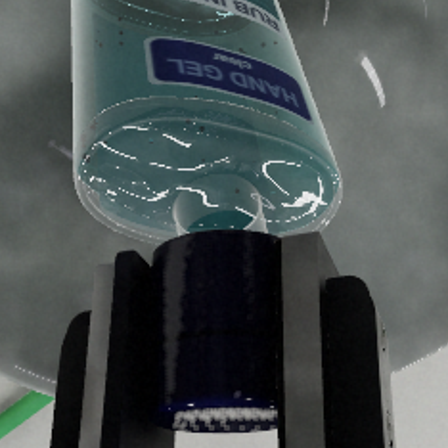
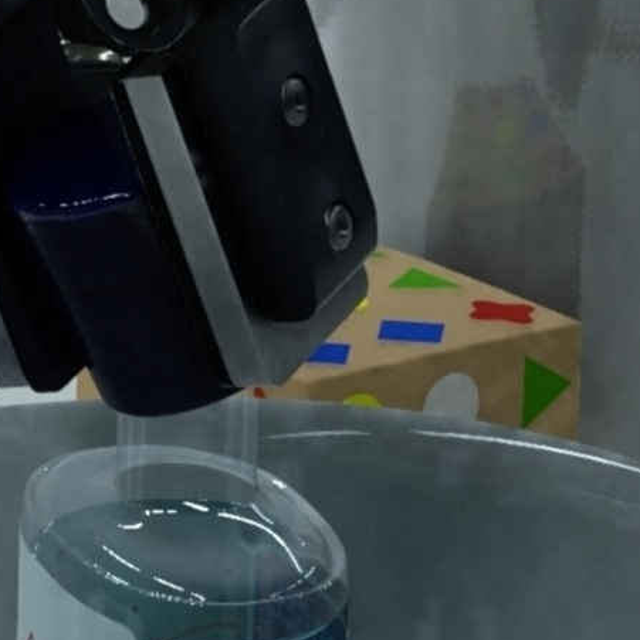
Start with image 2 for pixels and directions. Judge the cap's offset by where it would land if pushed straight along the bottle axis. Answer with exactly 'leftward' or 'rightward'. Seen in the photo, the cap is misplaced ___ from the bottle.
rightward
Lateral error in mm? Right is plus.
1.7 mm
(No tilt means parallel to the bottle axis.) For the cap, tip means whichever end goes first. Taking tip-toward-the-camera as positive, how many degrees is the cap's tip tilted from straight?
-12 degrees
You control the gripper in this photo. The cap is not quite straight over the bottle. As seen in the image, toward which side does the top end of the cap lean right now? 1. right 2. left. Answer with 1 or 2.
2
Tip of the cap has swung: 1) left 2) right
2
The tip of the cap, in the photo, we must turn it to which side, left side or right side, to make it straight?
left
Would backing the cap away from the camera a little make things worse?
Yes
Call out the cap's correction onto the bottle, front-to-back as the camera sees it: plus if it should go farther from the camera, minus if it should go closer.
-1.7 mm
